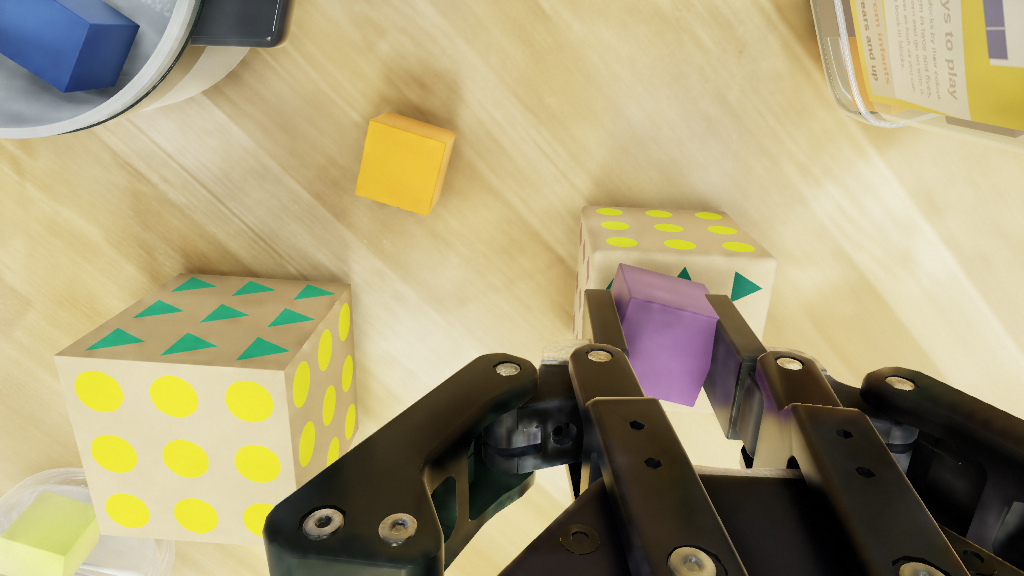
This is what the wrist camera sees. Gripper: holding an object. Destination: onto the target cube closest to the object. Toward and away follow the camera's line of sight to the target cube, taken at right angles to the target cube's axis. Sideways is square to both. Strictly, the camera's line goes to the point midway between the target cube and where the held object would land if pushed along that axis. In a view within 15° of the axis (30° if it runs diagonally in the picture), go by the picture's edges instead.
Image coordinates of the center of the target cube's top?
(674, 338)
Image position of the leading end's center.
(647, 313)
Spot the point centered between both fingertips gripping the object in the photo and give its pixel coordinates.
(652, 323)
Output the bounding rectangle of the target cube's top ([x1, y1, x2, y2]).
[580, 251, 780, 416]
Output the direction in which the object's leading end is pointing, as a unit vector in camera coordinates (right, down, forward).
[0.05, -0.37, 0.93]
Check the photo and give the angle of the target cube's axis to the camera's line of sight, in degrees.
29°
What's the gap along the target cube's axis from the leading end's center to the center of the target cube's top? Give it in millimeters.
7 mm
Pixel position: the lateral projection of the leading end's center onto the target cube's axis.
(679, 349)
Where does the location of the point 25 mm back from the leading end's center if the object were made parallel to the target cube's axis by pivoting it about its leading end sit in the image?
(664, 354)
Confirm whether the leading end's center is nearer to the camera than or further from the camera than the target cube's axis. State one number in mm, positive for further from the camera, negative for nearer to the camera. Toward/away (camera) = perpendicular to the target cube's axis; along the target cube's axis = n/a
-15
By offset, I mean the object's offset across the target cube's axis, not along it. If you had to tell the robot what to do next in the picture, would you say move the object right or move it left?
I'd say move it right.
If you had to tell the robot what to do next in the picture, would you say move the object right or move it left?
I'd say move it right.
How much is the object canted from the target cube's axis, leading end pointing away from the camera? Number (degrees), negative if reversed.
1
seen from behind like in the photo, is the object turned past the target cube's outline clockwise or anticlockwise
clockwise
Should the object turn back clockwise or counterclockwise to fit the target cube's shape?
counterclockwise
